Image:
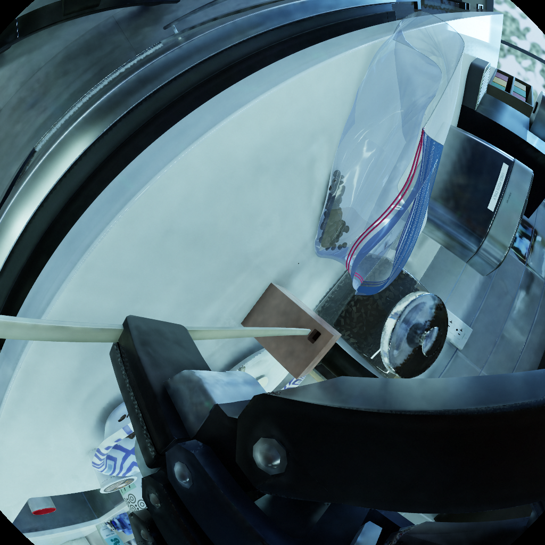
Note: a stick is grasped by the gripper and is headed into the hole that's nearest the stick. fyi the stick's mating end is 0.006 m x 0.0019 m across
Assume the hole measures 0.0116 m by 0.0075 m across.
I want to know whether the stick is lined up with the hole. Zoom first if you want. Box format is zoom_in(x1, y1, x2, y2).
zoom_in(240, 280, 340, 380)
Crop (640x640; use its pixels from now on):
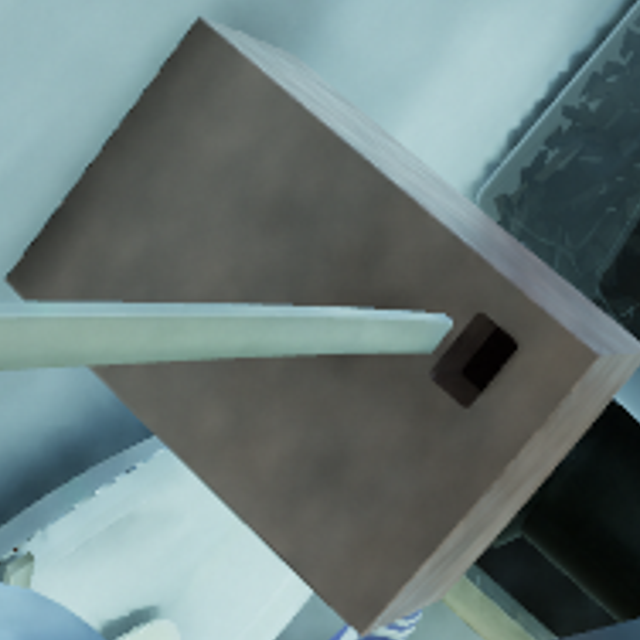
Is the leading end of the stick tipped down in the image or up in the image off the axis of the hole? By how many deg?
Up, 2°
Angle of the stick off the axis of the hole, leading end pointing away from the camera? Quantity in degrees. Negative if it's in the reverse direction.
0
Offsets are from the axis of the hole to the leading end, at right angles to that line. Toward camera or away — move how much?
3.6 mm toward the camera.
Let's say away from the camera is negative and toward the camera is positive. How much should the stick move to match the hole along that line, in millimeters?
+3.6 mm
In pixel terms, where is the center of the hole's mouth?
[473, 360]
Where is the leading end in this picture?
[437, 333]
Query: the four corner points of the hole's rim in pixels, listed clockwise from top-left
[479, 309], [520, 344], [466, 410], [426, 375]
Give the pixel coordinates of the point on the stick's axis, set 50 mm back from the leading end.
[291, 347]
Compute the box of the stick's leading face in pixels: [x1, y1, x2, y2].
[420, 313, 454, 353]
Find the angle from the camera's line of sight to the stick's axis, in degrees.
18°
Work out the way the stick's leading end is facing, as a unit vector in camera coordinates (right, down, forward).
[0.44, 0.19, 0.88]
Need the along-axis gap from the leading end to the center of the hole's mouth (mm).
4.1 mm
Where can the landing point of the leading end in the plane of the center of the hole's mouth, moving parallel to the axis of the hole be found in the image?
[447, 333]
